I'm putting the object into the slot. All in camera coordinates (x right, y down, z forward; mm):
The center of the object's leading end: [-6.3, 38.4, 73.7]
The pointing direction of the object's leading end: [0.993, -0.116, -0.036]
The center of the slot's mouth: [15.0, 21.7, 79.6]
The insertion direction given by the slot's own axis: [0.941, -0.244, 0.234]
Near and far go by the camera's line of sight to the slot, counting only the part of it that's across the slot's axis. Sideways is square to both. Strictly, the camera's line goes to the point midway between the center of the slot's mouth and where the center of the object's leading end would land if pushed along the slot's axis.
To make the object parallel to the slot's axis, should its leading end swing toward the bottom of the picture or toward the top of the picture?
up

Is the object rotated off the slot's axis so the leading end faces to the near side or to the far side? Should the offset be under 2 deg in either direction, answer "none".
near side

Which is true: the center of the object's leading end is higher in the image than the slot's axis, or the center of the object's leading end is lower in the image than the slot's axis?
lower
